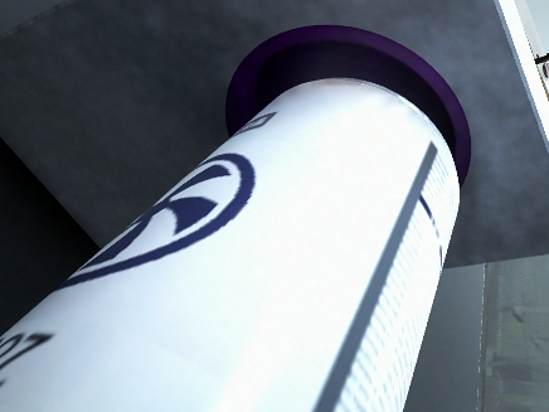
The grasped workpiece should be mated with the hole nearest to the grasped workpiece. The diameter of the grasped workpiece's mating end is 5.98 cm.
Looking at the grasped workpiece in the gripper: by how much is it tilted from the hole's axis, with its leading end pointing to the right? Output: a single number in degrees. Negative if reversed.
+7

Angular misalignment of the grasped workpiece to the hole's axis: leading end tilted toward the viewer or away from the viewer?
Away

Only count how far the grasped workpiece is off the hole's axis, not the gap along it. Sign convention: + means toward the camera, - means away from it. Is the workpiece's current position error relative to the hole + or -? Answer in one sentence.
The error is -.

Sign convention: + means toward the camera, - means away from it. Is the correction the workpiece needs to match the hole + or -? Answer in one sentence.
The correction is +.

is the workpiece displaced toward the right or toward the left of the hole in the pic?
toward the right

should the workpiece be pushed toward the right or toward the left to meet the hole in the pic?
toward the left
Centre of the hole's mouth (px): (342, 142)
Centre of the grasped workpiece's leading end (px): (354, 172)
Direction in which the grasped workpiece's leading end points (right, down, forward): [0.31, -0.42, 0.85]
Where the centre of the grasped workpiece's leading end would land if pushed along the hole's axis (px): (358, 161)
